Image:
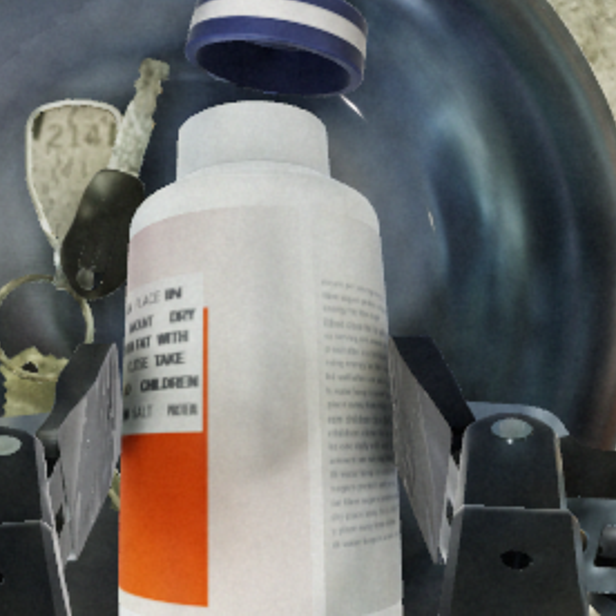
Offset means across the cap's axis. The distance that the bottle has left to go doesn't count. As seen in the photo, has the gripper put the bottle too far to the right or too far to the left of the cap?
It has put it too far to the left.

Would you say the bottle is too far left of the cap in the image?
Yes

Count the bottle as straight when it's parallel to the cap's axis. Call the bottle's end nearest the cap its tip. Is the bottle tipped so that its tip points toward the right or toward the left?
Its tip points toward the left.

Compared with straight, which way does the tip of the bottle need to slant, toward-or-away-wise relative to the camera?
Toward the camera
